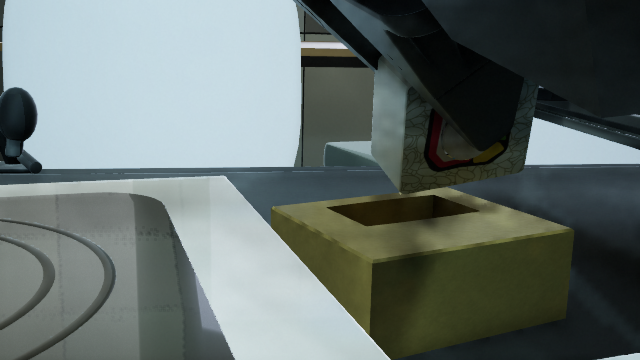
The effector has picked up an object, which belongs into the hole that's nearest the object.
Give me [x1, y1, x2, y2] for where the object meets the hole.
[250, 20, 590, 360]
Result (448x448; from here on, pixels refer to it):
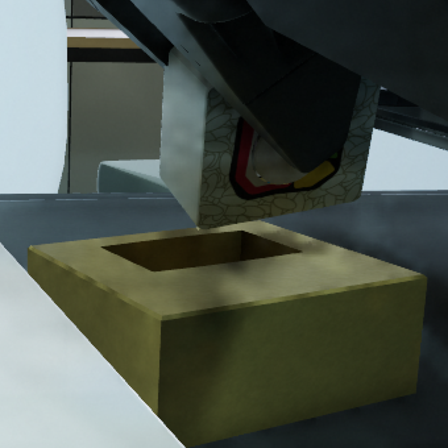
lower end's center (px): [257, 190]
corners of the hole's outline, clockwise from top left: [98, 246], [241, 229], [305, 252], [154, 272]
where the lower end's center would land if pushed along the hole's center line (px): [254, 249]

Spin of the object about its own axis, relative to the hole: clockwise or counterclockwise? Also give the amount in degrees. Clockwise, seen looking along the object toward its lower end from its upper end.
clockwise, 10°

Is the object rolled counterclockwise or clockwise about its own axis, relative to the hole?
clockwise

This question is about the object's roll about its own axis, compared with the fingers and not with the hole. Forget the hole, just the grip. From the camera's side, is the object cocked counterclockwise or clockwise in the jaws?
clockwise

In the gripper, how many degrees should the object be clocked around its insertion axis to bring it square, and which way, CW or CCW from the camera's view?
11° CCW

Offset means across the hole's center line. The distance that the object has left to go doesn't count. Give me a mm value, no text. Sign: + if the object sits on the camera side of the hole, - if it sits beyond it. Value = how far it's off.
-2.8

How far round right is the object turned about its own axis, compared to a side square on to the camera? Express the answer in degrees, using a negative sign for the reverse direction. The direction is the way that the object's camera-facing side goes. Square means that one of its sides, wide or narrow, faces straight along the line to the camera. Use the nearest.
+30

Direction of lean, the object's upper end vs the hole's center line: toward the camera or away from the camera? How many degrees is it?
toward, 20°

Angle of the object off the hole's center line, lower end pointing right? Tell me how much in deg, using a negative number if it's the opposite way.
-2

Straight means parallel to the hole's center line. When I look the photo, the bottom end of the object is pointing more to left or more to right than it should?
left
